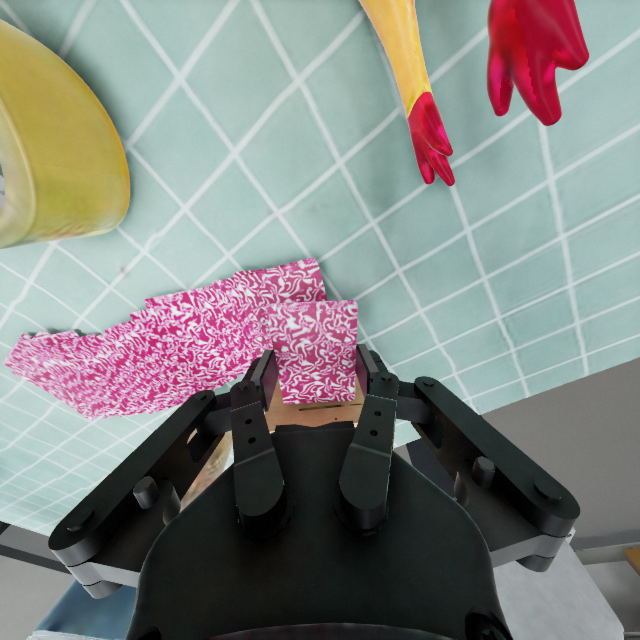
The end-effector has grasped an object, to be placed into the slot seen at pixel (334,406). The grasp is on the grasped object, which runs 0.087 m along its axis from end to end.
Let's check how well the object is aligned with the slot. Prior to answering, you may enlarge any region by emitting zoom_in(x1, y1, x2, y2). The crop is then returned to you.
zoom_in(230, 270, 400, 440)
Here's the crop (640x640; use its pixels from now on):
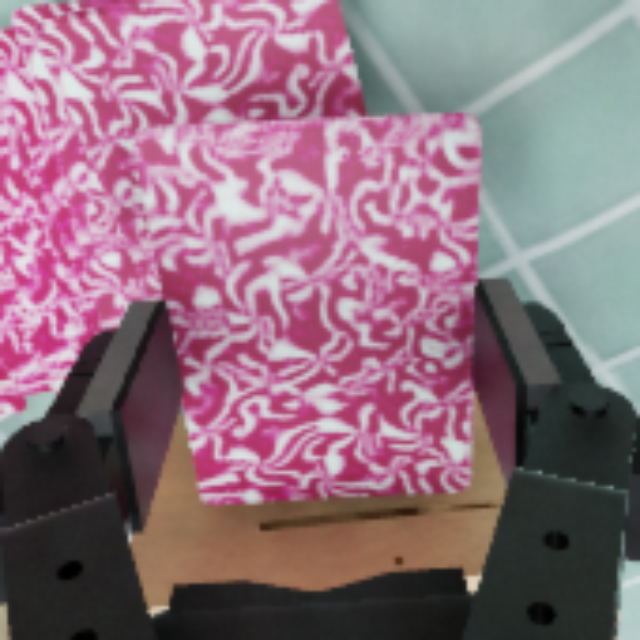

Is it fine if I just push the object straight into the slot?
Not yet. Swing the object's rear end 4 degrees to the left, pivoting on its leading end. Move the object 11 mm to the right and 4 mm nearer to the camera. Then guide it straight in.

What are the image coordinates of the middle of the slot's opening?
(393, 512)

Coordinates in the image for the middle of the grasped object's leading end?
(336, 498)

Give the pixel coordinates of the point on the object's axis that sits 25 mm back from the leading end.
(328, 408)

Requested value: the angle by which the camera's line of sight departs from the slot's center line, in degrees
39 degrees

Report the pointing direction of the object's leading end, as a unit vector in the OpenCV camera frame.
[0.06, 0.88, 0.47]

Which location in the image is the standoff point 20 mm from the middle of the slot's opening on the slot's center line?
(384, 443)

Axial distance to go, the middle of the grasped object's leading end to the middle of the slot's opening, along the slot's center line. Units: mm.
3 mm

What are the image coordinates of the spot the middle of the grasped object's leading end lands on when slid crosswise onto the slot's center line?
(392, 502)
